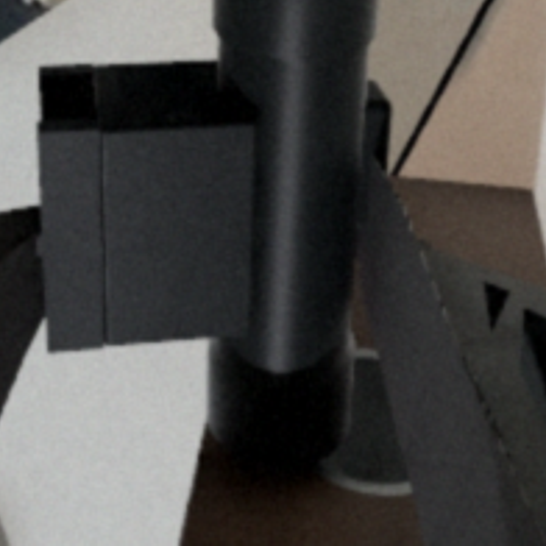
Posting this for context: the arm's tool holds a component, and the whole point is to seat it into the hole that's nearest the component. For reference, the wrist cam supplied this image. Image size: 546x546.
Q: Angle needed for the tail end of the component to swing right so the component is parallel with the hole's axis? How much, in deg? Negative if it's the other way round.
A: 0
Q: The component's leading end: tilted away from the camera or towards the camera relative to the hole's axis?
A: Towards
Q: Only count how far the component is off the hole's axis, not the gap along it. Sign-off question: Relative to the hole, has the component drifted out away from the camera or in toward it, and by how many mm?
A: In toward the camera, 4 mm
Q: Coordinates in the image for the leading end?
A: x=277, y=420
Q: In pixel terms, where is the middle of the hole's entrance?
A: x=372, y=415
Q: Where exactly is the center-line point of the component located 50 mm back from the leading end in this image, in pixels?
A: x=293, y=42
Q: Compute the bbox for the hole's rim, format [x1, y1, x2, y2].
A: [287, 357, 459, 484]
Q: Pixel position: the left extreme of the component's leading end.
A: x=207, y=412
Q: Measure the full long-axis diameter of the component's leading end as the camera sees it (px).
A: 143 px
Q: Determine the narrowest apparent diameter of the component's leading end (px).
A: 102 px
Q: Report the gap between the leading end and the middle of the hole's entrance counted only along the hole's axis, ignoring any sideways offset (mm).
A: 1 mm
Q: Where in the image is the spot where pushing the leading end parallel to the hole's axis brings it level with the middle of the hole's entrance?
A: x=277, y=429
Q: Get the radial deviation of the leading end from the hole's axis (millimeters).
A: 12 mm
